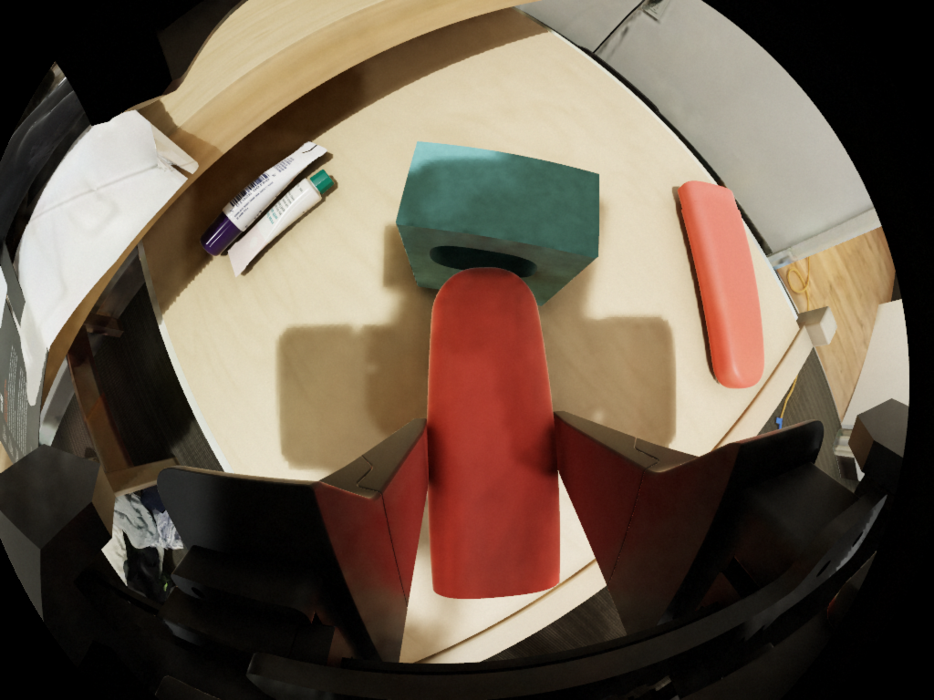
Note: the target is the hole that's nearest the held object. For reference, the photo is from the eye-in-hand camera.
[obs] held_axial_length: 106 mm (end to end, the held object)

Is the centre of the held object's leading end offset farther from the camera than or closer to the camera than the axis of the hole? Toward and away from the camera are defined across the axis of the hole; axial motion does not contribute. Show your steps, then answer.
Leading end at (482, 272), hole at (483, 262)
Gap along the axis ≈ 2.6 mm
Pushed straight in, it lands at (483, 265)
Its miss has a component of 2.2 px farther from the camera
Scale that way ≈ 1.02 px/mm
Offset = 2.2 / 1.02 = 2.2 mm
Answer: farther
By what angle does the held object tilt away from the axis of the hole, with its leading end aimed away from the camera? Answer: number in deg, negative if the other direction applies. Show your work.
If it were straight, the held object would be seen about 71° from end-on
It's seen about 68° from end-on
Its tail end leans 71 - 68 = 3° closer to the camera, so its leading end points farther from the camera
Answer: 3
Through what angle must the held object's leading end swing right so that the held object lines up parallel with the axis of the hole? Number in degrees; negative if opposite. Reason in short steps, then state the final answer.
Leading end at (482, 272)
50 mm back along its center line: (490, 423)
If it were straight, that would be at (460, 421)
The difference has a component of 29.9 px right
At about 3.16 px/mm, that's 29.9 / 3.16 = 9.5 mm
Its tail end leans asin(9.5 / 50) = 11° that way, so its leading end points left
Answer: 11
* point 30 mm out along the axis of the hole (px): (469, 351)
